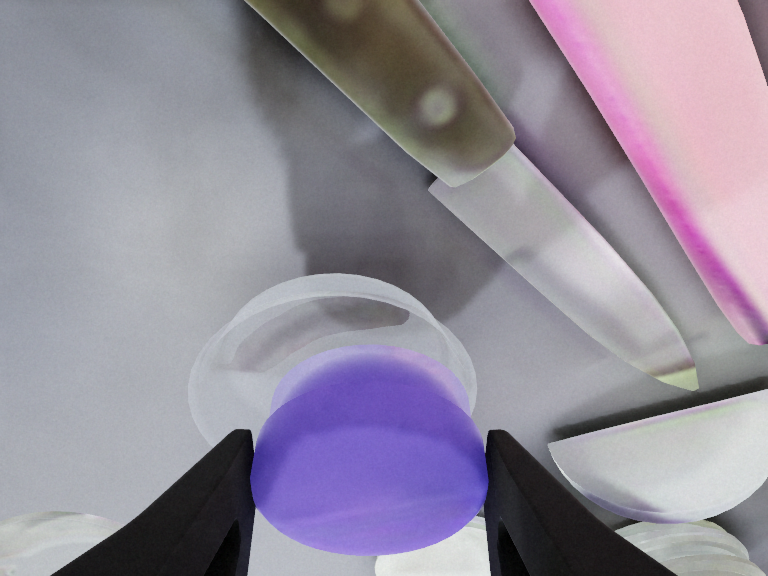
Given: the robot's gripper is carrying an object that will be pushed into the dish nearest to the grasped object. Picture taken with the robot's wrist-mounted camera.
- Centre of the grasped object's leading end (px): [370, 413]
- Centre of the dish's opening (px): [334, 401]
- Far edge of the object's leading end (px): [370, 470]
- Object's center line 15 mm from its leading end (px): [369, 481]
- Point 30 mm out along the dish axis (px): [335, 530]
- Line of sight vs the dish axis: 48°
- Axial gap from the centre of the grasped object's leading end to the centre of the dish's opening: 10.8 mm
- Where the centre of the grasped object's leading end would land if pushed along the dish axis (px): [368, 372]
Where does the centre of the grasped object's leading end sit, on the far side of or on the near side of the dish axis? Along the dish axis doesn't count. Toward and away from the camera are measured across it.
Near side
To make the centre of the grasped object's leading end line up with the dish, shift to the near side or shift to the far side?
Far side
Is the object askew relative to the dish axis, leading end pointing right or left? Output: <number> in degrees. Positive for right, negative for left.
3
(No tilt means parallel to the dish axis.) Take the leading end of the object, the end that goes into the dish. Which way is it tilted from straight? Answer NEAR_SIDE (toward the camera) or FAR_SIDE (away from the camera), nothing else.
NEAR_SIDE
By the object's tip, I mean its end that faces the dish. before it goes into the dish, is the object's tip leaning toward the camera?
yes
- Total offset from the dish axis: 10.9 mm
